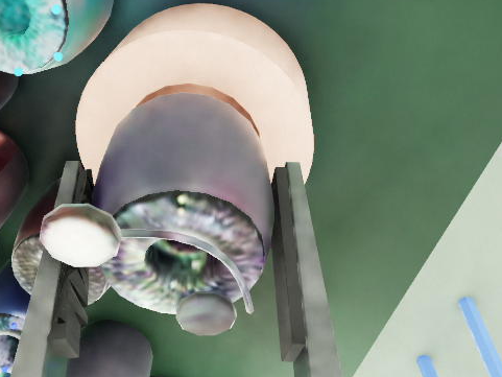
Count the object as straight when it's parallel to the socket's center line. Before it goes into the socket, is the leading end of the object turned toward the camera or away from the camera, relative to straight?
toward
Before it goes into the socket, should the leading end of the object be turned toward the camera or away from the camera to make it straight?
away
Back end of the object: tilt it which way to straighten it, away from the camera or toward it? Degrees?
Toward the camera, 3°
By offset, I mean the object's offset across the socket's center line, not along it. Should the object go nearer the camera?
No
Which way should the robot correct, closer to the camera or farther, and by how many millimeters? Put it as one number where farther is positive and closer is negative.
+9.5 mm
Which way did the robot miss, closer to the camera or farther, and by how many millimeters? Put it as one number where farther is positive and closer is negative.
-9.5 mm
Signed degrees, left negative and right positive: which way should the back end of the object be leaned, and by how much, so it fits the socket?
-8°
